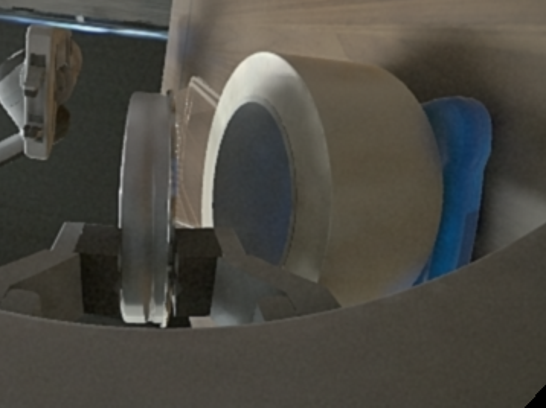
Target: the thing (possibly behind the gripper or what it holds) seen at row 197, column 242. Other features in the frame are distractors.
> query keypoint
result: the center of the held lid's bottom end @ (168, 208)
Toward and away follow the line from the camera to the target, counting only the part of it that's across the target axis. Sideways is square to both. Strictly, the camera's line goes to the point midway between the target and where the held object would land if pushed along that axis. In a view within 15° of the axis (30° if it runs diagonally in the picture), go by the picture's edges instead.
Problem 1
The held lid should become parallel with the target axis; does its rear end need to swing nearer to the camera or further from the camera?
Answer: nearer
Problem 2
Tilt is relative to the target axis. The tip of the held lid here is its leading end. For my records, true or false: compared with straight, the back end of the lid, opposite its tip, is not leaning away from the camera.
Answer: False
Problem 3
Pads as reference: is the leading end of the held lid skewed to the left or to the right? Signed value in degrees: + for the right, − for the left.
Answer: 90
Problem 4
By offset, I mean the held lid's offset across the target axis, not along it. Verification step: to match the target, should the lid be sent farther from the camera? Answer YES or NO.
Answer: YES
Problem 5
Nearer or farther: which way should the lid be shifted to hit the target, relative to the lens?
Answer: Farther
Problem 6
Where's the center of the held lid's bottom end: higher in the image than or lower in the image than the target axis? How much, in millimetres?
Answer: 4.5 mm lower
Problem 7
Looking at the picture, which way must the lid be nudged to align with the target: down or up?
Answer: Up
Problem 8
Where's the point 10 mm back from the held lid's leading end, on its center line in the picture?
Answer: (139, 207)
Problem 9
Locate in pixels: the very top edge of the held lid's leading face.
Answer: (170, 93)
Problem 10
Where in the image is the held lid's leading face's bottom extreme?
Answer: (164, 321)
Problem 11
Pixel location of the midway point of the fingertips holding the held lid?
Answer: (148, 247)
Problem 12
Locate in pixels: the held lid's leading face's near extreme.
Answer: (179, 212)
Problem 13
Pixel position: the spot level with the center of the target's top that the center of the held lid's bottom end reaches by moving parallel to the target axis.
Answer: (247, 208)
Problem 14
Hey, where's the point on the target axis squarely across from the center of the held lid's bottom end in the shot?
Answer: (165, 196)
